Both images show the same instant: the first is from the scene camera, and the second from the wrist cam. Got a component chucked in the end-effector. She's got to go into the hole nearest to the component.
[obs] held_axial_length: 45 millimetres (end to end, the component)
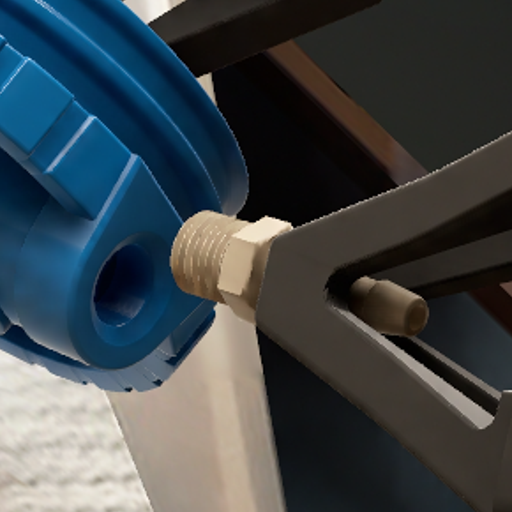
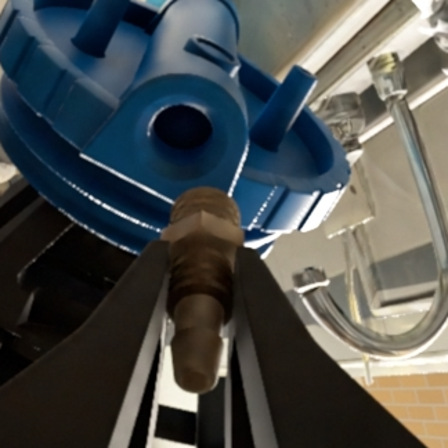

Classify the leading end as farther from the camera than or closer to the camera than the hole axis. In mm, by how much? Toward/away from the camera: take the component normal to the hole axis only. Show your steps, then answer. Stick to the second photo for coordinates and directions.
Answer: The second photo: leading end at [205, 214], hole at [180, 138]
The first photo: leading end at [196, 251], hole at [133, 288]
Let g be the gap along the axis, d the offset away from the second photo's camera, and s the offset to the right in the second photo
s ≈ 6.4 mm
In the second photo it looks 13.8 mm out along the axis: 0.38 g + 0.92 d - 0.05 s = 13.8
In the first photo it looks 7.0 mm out along the axis: 0.77 g - 0.01 d - 0.64 s = 7.0
Solving: g = 14.5 mm, d = 9.3 mm
Final answer: Farther, 9.3 mm
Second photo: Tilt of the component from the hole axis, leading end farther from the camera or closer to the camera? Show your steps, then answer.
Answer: Leading end at [205, 214]
30 mm back along its center line: [199, 315]
If it were straight, that would be at [200, 306]
The difference has a component of 10.0 px farther from the camera
At about 5.07 px/mm, that's 10.0 / 5.07 = 2.0 mm
Its tail end leans asin(2.0 / 30) = 4° that way, so its leading end points closer to the camera
Final answer: Closer
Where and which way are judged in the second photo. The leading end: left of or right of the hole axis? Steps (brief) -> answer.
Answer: Leading end at [205, 214], hole at [180, 138]
Gap along the axis ≈ 14.6 mm
Pushed straight in, it lands at [207, 182]
Its miss has a component of 30.7 px right
Scale that way ≈ 4.77 px/mm
Offset = 30.7 / 4.77 = 6.4 mm
Final answer: Right
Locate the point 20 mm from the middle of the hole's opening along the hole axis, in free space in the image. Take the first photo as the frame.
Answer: [223, 326]
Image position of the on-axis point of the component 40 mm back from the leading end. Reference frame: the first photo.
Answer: [394, 310]
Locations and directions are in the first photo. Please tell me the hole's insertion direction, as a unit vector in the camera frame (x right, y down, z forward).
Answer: [-0.72, -0.30, 0.63]
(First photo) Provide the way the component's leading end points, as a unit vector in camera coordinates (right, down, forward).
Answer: [-0.74, -0.24, 0.63]
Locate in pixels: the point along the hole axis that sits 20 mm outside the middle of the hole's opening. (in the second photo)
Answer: [174, 180]
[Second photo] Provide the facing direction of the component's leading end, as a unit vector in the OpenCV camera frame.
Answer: [0.03, -0.35, 0.93]
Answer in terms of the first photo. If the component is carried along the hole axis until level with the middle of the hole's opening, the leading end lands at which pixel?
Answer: [130, 225]
